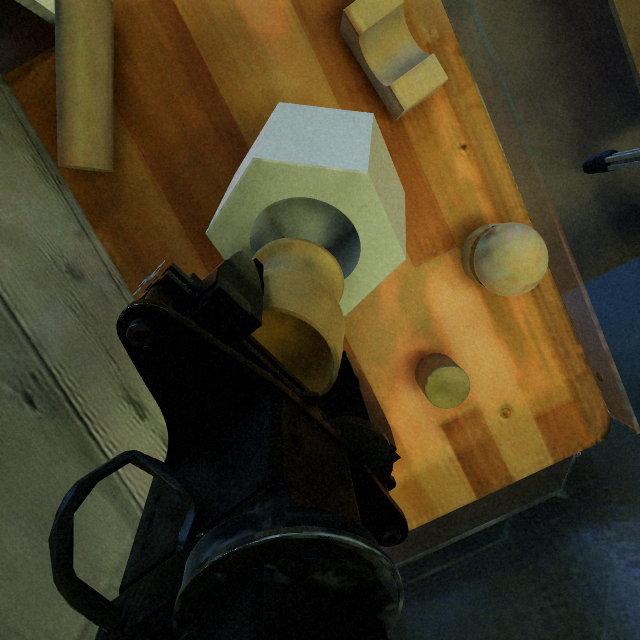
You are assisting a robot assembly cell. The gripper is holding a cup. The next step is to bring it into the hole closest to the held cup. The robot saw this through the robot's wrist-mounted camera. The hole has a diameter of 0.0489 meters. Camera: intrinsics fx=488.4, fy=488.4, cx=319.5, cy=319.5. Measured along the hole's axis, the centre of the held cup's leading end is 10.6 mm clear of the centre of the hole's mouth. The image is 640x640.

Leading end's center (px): [295, 281]
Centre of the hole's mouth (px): [304, 247]
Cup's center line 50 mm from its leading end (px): [275, 352]
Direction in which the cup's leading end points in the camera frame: [0.10, -0.56, 0.82]
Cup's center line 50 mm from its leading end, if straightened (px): [275, 368]
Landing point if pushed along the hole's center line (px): [299, 266]
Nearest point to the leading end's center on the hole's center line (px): [301, 261]
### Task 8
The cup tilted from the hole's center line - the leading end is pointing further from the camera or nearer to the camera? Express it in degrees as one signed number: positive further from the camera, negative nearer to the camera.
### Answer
10
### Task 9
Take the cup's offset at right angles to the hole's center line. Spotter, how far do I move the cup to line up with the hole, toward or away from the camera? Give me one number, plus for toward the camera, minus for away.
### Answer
+11.5 mm
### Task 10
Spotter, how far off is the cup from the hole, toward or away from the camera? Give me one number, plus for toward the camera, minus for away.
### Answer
-11.5 mm
